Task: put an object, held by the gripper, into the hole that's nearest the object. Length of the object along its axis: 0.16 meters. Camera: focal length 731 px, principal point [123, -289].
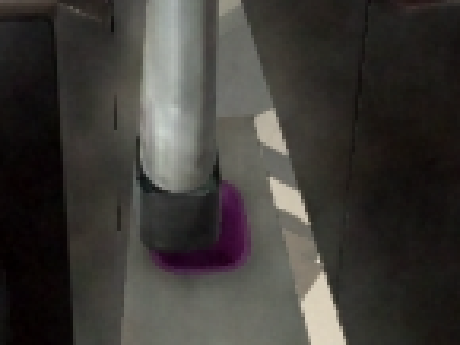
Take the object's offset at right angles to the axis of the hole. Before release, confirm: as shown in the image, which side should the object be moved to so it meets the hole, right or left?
Right
